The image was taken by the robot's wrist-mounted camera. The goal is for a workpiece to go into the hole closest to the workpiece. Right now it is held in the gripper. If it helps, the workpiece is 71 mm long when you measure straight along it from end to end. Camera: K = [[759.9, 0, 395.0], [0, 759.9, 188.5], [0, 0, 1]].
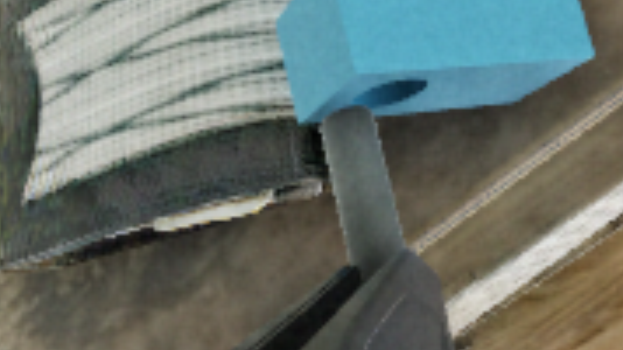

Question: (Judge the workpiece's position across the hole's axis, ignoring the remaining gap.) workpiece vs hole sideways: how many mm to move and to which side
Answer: 9.1 mm, right
